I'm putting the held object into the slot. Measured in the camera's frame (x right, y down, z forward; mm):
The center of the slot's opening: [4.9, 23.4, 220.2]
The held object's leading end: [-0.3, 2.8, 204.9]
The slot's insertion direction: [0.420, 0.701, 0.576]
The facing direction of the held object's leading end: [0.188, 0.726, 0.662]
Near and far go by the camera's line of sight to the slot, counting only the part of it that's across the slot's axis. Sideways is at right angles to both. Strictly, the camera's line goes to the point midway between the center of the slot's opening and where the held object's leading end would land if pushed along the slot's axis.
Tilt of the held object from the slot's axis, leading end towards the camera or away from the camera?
Away
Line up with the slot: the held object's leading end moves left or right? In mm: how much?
Left, 6 mm
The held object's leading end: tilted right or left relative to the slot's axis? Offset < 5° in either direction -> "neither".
Left
